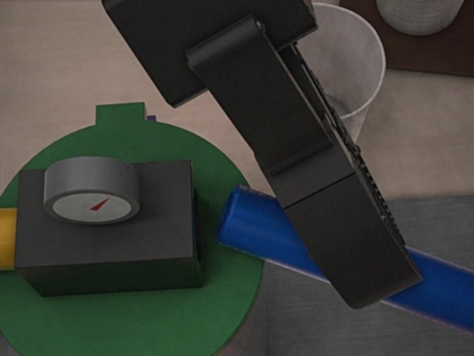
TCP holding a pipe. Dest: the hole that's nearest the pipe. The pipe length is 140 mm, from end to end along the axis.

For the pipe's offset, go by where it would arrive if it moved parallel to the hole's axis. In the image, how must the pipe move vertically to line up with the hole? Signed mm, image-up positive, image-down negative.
-4 mm
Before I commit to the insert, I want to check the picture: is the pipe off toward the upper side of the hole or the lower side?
It's off toward the upper side in the picture.
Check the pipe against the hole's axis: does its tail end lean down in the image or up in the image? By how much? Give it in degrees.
down, 23 degrees
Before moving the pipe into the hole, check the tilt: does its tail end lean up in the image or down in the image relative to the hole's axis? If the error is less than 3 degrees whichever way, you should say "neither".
down
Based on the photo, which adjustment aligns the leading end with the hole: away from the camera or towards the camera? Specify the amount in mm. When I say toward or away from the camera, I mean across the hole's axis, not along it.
Can't tell exactly from this view: probably between 14 mm towards and 4 mm away. I'd look again from closer, or from another side.
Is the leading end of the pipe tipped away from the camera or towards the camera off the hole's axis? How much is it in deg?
towards, 12 degrees
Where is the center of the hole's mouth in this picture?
(197, 225)
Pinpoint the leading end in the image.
(225, 212)
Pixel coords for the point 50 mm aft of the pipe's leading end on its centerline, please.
(346, 256)
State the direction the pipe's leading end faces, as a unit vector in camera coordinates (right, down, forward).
[-0.93, -0.35, -0.13]
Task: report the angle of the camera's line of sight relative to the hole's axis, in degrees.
85 degrees
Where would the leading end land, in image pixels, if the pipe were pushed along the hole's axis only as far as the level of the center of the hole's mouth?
(196, 214)
